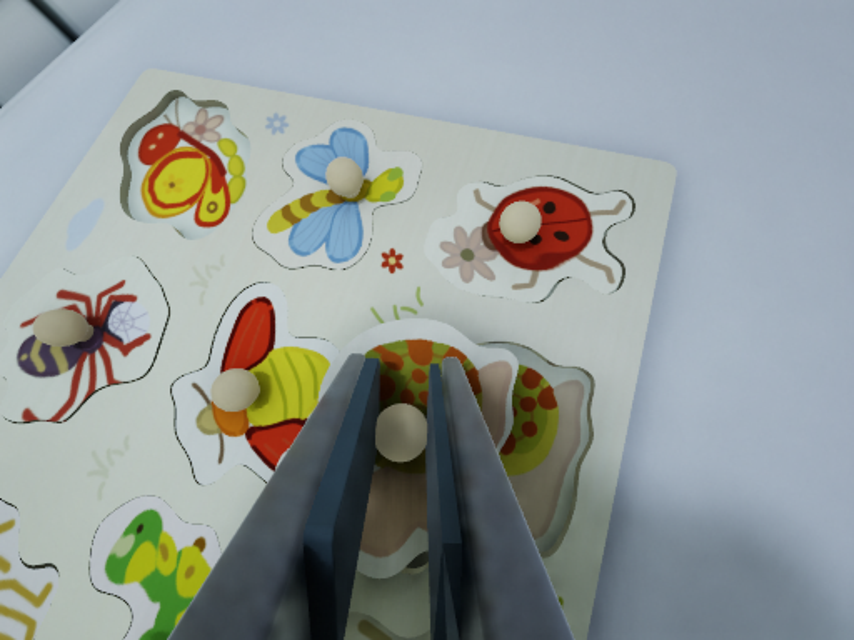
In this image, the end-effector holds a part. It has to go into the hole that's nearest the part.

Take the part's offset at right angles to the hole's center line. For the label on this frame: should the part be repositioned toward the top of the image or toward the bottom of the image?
Bottom
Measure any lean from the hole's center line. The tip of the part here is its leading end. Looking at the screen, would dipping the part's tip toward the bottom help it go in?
Yes
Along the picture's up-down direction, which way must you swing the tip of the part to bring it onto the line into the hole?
Downward
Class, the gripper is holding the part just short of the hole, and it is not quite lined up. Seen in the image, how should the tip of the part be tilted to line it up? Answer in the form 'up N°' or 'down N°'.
down 7°
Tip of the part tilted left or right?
Left
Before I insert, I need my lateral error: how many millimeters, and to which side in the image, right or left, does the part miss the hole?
23.0 mm, left
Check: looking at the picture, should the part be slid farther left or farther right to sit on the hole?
Farther right
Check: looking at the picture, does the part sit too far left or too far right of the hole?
Too far left
